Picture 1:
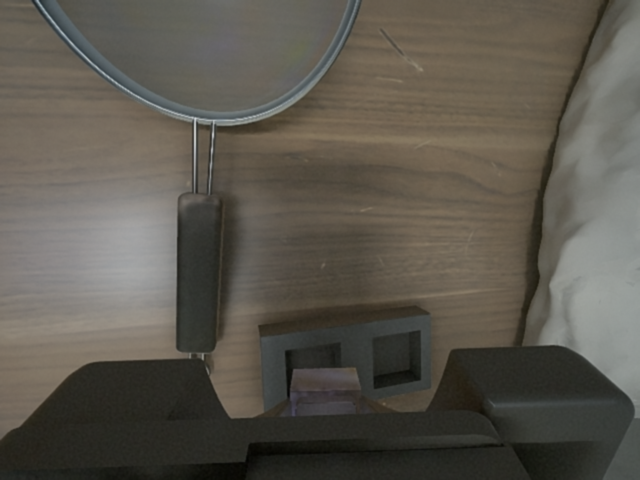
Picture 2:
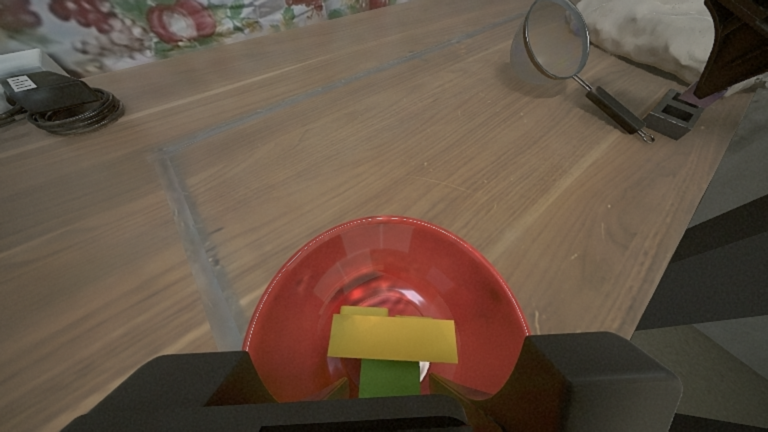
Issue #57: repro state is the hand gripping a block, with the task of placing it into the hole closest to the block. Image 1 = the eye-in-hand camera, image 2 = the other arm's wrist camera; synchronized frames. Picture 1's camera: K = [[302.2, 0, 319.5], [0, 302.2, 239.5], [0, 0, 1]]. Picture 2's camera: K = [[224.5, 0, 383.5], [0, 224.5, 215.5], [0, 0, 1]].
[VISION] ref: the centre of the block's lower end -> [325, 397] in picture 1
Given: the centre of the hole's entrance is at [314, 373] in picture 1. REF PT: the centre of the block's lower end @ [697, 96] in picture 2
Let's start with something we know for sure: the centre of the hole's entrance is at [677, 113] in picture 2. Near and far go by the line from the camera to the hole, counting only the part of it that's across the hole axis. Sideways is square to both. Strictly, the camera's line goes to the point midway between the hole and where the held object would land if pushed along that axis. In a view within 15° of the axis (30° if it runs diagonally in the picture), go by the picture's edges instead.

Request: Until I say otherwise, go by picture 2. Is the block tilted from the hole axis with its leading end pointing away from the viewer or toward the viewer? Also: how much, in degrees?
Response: away, 14 degrees
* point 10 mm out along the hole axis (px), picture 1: [318, 382]
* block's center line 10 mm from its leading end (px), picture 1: [325, 410]
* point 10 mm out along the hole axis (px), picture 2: [685, 106]
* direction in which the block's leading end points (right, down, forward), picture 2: [0.14, 0.40, 0.91]
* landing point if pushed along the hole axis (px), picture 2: [677, 113]
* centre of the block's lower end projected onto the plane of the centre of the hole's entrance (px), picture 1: [314, 374]
